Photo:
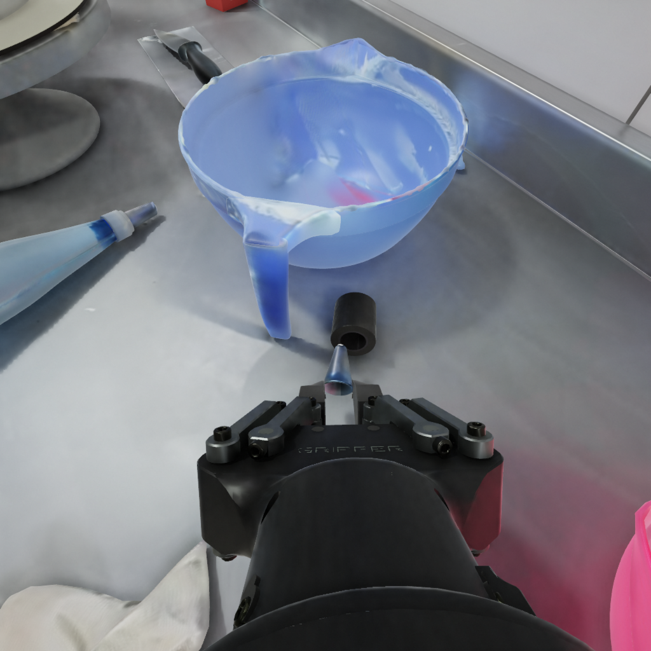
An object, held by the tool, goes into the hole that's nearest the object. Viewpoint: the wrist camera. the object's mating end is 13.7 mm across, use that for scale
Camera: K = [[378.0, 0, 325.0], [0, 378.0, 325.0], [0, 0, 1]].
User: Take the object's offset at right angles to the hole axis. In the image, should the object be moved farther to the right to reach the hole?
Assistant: Yes
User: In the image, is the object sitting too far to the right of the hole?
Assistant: No
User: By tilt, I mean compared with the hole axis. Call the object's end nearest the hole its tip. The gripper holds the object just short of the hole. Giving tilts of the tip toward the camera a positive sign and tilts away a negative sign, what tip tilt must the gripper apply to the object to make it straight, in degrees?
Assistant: -8°
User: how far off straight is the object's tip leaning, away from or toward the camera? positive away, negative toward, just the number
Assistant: -8°
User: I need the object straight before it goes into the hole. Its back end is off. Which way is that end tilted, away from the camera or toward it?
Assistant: Away from the camera.
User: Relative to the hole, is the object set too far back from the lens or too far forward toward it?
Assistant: Too far forward toward the lens, 6.9 mm.
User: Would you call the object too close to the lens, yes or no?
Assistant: Yes
